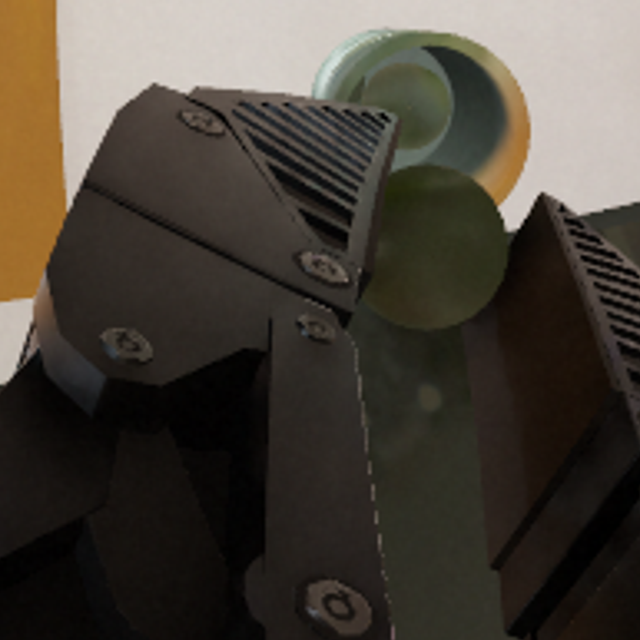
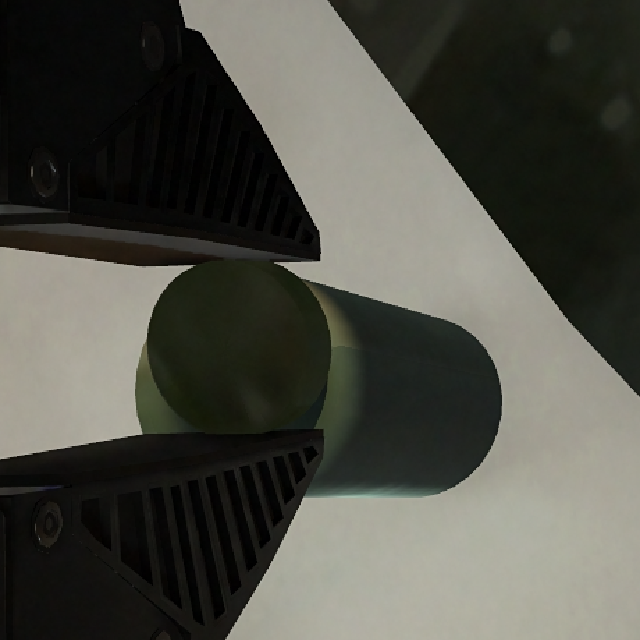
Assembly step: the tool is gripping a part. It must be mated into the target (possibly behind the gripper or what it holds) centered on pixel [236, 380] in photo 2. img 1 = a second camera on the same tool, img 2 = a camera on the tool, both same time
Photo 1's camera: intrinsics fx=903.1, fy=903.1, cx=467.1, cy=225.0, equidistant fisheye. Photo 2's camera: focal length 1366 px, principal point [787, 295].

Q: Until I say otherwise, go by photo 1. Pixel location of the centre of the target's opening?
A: [430, 135]
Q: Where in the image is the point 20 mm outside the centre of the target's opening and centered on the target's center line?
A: [452, 151]
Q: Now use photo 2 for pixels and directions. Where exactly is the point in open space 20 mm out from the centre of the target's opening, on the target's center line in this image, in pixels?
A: [157, 369]
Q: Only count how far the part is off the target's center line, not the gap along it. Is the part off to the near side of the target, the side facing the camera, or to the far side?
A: near
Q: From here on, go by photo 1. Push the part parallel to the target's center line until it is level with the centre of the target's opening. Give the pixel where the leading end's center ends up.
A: [408, 217]
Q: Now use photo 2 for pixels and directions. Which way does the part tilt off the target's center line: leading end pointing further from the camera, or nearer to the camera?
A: further
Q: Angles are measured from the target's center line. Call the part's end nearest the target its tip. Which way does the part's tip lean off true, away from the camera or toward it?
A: Away
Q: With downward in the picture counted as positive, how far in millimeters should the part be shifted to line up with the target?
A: +5.9 mm
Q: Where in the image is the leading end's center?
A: [252, 344]
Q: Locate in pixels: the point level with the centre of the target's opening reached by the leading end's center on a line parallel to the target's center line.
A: [322, 357]
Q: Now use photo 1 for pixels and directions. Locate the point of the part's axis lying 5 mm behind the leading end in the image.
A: [426, 247]
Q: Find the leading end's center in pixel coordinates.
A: [427, 243]
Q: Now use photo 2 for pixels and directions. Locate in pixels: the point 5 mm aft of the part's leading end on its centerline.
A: [232, 348]
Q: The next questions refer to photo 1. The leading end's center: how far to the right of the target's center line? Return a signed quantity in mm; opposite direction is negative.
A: -4.2
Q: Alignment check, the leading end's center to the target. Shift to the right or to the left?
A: right
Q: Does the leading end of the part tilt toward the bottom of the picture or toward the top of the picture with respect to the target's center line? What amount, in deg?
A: down, 6°
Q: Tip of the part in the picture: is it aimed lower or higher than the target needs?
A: lower
